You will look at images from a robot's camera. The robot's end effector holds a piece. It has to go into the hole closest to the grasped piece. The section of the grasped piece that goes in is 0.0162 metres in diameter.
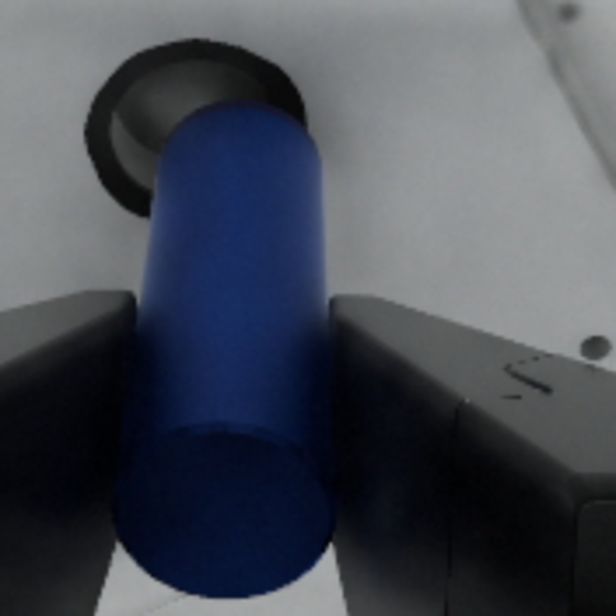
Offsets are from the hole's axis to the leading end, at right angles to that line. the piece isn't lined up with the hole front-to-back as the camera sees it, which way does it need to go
forward, toward the camera
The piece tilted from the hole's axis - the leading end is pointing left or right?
right
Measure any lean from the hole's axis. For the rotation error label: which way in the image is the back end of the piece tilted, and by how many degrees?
Left, 3°
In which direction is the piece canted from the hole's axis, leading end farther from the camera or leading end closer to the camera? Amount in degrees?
5° farther
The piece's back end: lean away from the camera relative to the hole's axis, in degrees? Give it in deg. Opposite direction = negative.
-5
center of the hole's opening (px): (197, 135)
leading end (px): (239, 170)
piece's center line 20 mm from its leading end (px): (234, 284)
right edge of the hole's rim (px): (284, 131)
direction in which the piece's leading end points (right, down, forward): [0.04, -0.40, 0.92]
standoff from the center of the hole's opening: 2.1 mm
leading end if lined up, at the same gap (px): (197, 147)
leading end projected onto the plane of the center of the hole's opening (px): (239, 157)
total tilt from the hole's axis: 6°
